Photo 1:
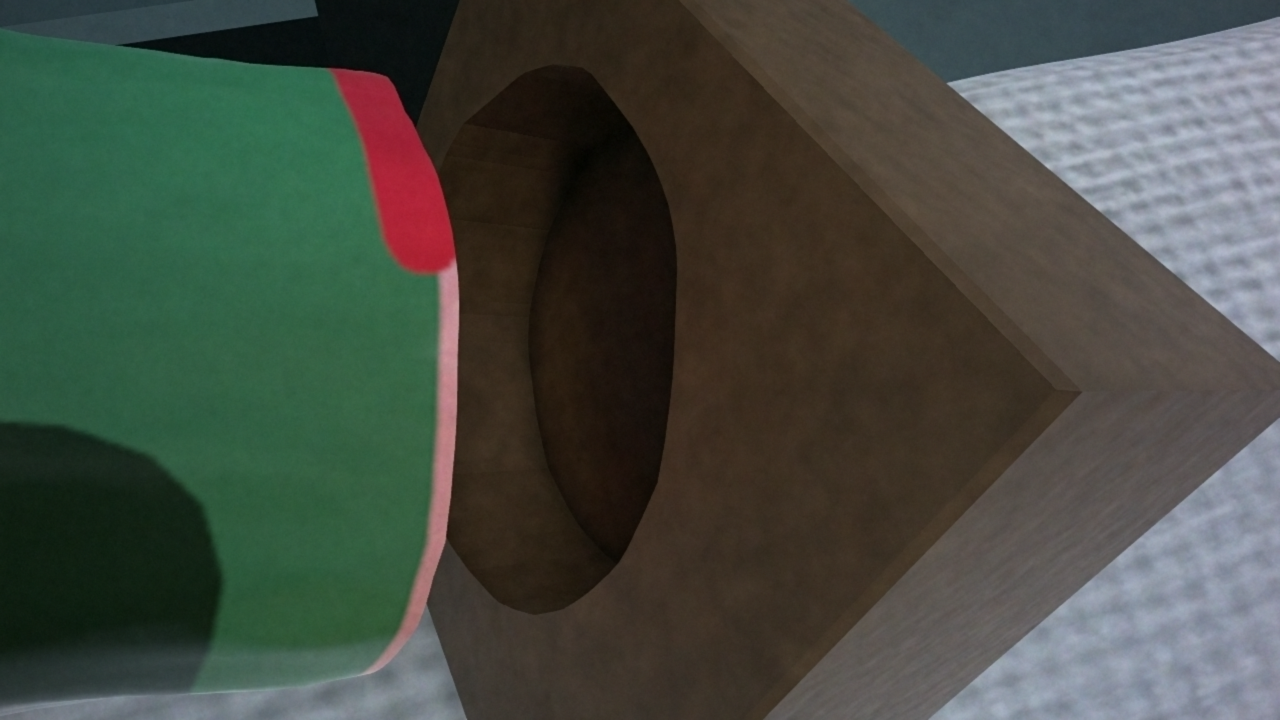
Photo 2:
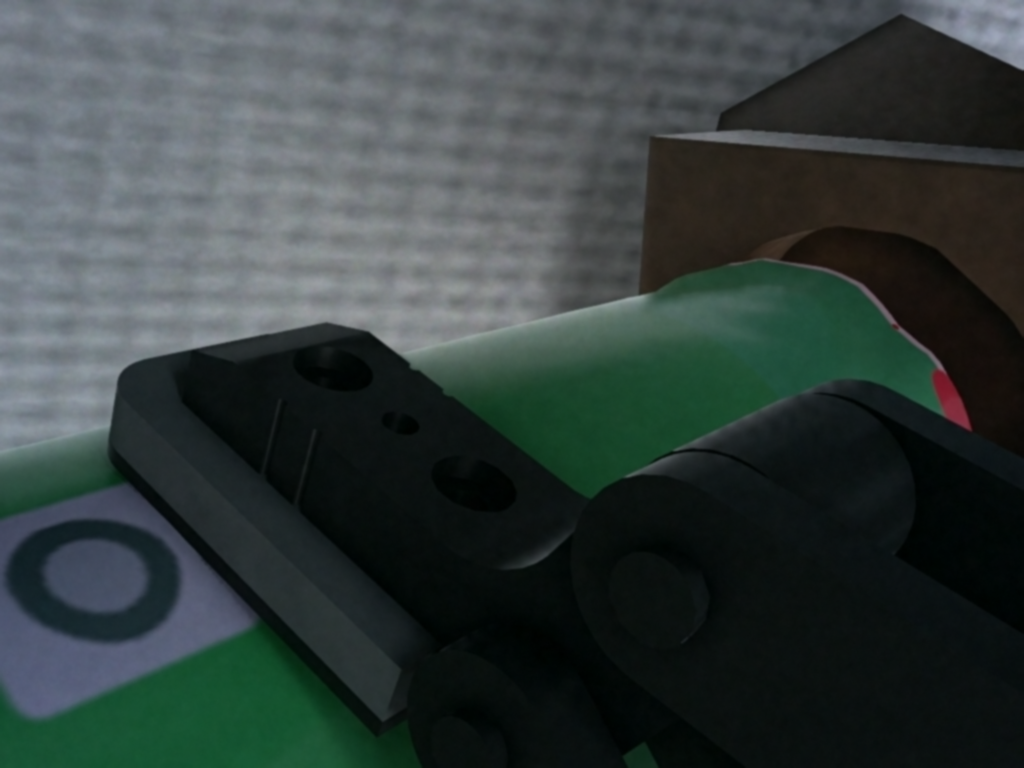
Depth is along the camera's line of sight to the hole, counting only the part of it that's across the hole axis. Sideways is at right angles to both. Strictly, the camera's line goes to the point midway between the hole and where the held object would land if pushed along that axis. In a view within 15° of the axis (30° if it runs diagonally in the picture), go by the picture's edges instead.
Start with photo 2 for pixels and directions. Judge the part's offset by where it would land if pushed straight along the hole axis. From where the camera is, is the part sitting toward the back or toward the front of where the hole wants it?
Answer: back
